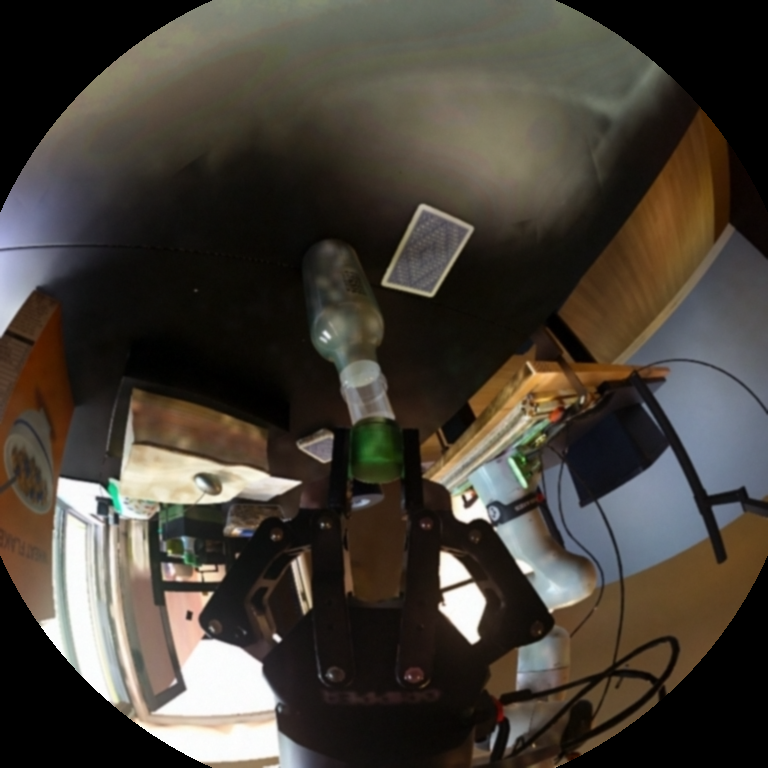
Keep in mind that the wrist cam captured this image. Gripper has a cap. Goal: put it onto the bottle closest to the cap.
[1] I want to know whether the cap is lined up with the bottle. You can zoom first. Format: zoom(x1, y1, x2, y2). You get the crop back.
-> zoom(330, 400, 430, 500)
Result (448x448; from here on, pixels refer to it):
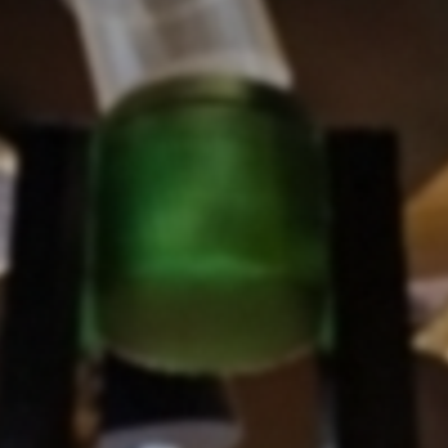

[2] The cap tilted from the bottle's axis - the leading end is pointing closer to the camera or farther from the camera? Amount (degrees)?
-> Farther, 10°

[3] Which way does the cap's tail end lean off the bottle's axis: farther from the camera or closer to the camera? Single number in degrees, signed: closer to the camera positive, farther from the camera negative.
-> 10

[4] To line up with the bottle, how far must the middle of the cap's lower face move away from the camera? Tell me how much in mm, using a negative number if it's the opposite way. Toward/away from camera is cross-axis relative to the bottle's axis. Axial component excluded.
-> -2.2

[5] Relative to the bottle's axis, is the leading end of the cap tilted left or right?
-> Right

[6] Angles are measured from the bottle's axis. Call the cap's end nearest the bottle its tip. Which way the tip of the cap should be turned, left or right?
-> It should be turned to the left.

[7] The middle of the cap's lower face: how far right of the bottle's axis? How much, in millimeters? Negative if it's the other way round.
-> 0.1
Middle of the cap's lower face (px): (211, 142)
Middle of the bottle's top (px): (199, 104)
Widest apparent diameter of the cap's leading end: 229 px
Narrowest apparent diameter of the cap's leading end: 132 px
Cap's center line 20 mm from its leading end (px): (208, 303)
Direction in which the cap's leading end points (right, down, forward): [0.00, -0.71, 0.70]
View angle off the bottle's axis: 62°
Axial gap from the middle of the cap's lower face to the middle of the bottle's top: 3.8 mm
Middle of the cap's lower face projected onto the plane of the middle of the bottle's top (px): (203, 113)
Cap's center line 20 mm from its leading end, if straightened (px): (262, 308)
